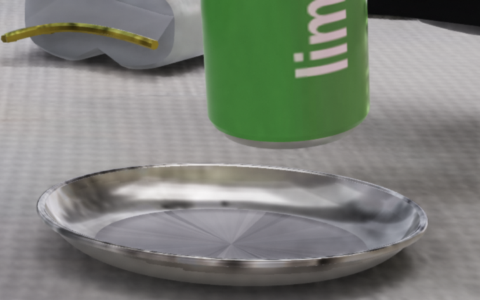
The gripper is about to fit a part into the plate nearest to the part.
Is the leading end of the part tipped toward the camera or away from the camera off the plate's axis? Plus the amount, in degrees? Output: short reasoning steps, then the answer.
If it were straight, the part would be seen about 78° from end-on
It's seen about 70° from end-on
Its tail end leans 78 - 70 = 8° toward the camera, so its leading end points away from the camera
Answer: Away, 8 deg
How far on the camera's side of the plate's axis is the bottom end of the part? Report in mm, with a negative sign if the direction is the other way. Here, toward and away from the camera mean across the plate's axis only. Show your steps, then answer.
Leading end at (289, 124), plate at (232, 207)
Gap along the axis ≈ 27.8 mm
Pushed straight in, it lands at (285, 201)
Its miss has a component of 7.7 px away from the camera
Scale that way ≈ 0.69 px/mm
Offset = 7.7 / 0.69 = 11.2 mm
Answer: -11.2
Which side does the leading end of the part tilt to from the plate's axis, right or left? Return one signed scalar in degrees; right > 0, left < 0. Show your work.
Leading end at (289, 124)
30 mm back along its center line: (285, 43)
If it were straight, that would be at (293, 40)
The difference has a component of 8.1 px left
At about 2.89 px/mm, that's 8.1 / 2.89 = 2.8 mm
Its tail end leans asin(2.8 / 30) = 5° that way, so its leading end points right
Answer: 5
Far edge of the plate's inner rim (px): (236, 165)
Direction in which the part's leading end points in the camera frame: [0.05, 0.93, 0.36]
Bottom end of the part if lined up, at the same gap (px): (235, 128)
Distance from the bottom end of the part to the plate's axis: 21.6 mm
